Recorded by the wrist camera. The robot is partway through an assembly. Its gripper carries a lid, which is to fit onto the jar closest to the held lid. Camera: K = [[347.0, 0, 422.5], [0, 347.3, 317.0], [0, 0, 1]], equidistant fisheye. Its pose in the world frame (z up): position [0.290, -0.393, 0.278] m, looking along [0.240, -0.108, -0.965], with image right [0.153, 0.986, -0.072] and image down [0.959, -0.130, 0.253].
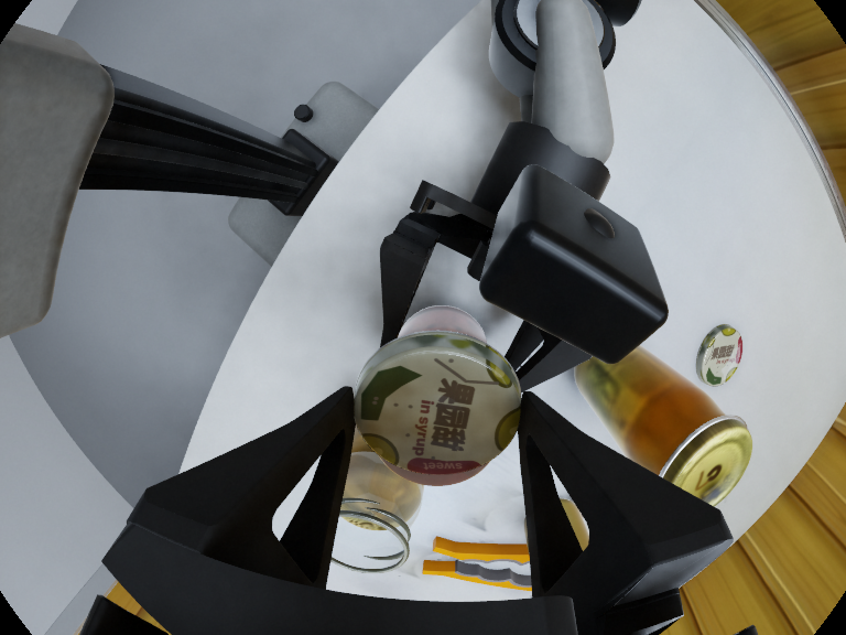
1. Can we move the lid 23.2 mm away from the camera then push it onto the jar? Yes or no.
No. Swing the lid's tail end 9° towards the camera, pivoting on its leading end. Then make that move, and guide it straight on.
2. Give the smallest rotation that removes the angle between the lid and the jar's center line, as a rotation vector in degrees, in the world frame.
[-1, -9, 0]
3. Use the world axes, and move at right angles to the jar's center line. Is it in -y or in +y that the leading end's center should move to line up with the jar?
-y
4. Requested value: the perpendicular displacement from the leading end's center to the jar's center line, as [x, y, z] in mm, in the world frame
[22.8, -4.4, 0.0]
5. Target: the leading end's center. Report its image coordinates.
(437, 404)
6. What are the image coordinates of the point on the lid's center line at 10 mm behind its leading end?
(436, 422)
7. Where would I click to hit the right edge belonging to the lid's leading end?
(519, 407)
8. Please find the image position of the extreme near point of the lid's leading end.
(442, 328)
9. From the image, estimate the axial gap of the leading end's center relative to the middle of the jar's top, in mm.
8.4
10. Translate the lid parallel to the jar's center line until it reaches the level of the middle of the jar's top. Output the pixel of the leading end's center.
(438, 393)
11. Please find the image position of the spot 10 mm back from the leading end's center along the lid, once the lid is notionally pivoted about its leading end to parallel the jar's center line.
(436, 418)
